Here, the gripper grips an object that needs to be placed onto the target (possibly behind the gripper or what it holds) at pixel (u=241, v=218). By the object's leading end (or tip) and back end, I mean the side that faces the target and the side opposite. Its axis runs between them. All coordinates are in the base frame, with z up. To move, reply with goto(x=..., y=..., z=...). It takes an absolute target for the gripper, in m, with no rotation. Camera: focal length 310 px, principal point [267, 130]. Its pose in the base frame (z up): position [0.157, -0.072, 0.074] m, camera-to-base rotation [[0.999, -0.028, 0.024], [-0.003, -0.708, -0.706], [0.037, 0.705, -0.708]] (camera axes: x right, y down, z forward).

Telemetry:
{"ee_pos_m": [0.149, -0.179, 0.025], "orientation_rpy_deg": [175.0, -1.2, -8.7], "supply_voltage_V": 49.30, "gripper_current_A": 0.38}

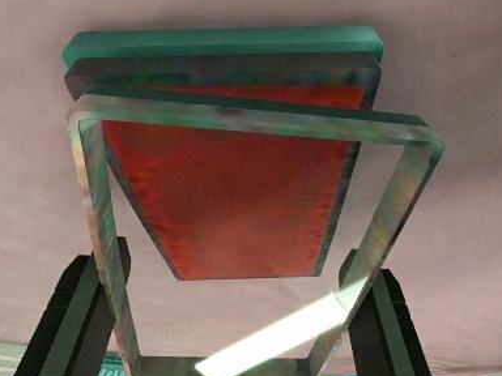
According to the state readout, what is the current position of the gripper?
[0.149, -0.179, 0.025]
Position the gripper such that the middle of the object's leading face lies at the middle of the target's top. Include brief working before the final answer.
Now at [0.149, -0.179, 0.025]
Move by [0.001, 0.006, -0.017]
x: 0.149 + 0.001 = 0.150
y: -0.179 + 0.006 = -0.173
z: 0.025 - 0.017 = 0.008
Answer: goto(x=0.150, y=-0.173, z=0.008)
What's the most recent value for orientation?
[175.0, -1.2, -8.7]
